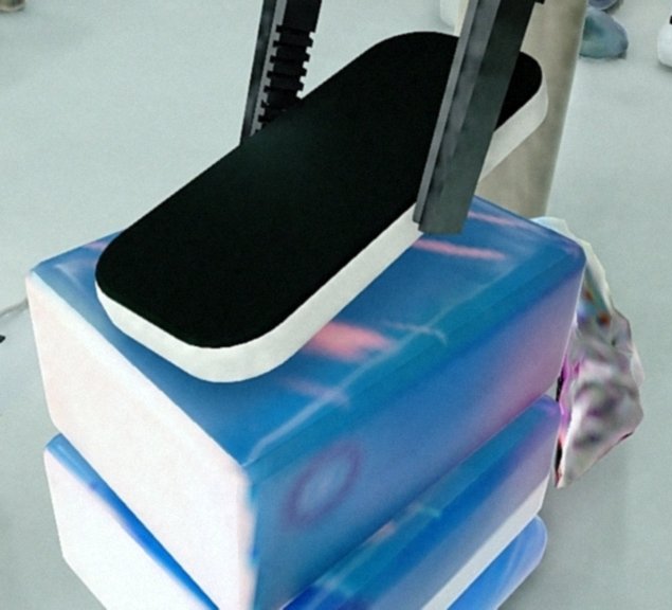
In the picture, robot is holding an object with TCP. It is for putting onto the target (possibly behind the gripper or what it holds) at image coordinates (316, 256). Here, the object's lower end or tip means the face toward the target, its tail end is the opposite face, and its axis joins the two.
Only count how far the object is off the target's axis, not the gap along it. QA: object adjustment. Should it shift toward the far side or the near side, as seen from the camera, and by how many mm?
Far side, 4.0 mm

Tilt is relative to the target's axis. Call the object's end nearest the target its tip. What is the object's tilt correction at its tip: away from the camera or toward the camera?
The tip needs 9° toward the camera.

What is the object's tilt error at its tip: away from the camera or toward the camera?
The tip is off by 9° away from the camera.

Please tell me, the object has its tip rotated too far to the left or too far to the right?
Too far to the right.

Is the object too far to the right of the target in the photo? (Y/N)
Y

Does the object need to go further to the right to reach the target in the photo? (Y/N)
N
